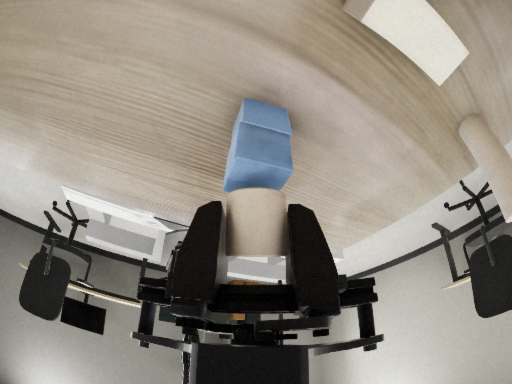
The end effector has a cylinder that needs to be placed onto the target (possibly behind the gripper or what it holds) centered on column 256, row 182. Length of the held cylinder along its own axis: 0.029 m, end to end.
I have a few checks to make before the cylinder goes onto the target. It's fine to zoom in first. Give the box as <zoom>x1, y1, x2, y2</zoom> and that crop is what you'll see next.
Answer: <zoom>150, 130, 320, 300</zoom>
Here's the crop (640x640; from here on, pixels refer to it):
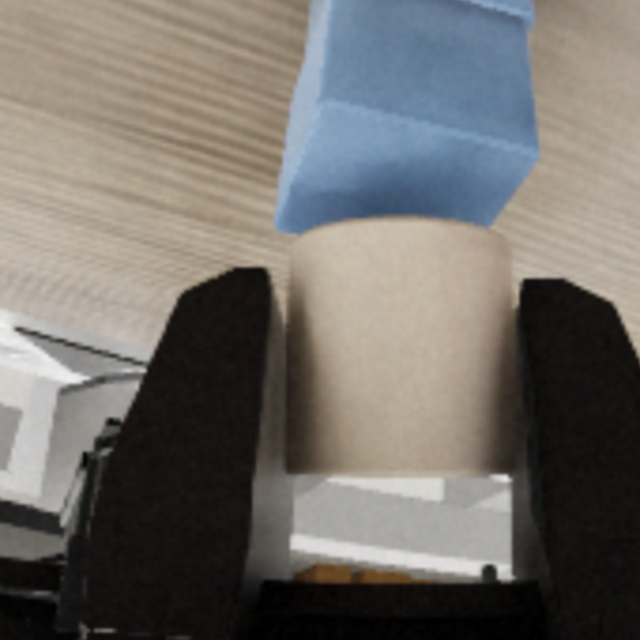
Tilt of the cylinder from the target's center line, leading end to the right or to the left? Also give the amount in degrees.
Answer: Left, 0.6°
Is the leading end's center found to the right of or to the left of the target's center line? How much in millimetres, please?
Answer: Right, 0.3 mm
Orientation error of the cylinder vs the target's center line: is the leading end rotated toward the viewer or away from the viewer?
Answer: Toward
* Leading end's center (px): (400, 246)
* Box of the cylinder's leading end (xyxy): [289, 214, 512, 272]
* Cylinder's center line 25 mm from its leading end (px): (400, 441)
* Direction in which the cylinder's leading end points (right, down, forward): [0.00, -0.96, 0.27]
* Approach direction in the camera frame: [0.01, -0.82, 0.57]
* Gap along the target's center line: 7.6 mm
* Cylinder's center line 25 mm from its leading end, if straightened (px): (398, 428)
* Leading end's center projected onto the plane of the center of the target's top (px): (401, 199)
